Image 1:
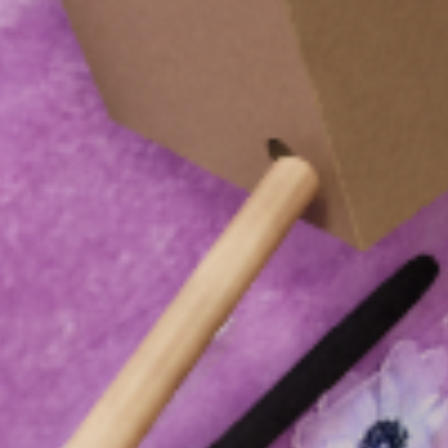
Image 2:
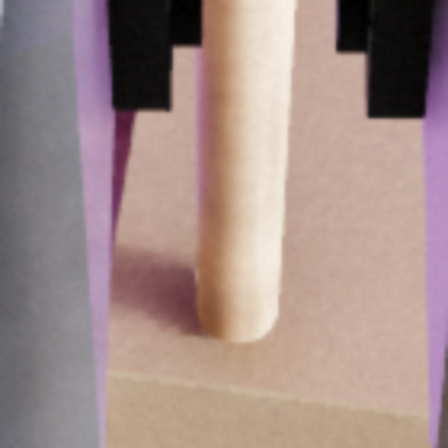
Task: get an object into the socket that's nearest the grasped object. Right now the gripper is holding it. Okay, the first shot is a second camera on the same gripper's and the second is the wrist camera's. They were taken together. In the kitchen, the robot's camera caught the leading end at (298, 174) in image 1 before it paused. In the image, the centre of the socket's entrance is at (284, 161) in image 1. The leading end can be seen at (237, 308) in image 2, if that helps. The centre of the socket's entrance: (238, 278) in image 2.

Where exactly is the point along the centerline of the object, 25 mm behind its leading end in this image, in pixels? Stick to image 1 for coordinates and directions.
(217, 286)
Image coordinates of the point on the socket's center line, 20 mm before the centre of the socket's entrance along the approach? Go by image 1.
(184, 231)
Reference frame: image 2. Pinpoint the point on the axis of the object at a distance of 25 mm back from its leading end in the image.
(240, 196)
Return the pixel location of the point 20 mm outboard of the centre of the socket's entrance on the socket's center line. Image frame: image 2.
(258, 122)
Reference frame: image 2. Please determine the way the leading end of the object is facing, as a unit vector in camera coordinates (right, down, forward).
[-0.06, 0.28, 0.96]
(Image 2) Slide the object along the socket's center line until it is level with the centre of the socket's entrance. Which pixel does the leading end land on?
(236, 317)
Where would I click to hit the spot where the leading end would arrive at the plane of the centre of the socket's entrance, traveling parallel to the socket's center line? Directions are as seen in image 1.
(304, 169)
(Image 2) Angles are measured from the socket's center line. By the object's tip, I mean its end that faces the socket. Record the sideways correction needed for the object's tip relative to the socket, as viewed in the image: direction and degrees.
Left, 2°
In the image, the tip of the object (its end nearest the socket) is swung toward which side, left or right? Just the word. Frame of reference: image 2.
right
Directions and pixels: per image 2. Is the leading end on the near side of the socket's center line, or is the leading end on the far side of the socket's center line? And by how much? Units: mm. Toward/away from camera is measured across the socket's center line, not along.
5.1 mm to the near side
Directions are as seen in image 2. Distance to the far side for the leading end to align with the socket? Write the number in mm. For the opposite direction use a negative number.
5.1
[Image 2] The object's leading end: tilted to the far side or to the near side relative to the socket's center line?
Far side
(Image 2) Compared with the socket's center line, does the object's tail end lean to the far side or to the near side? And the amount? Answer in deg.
22° to the near side
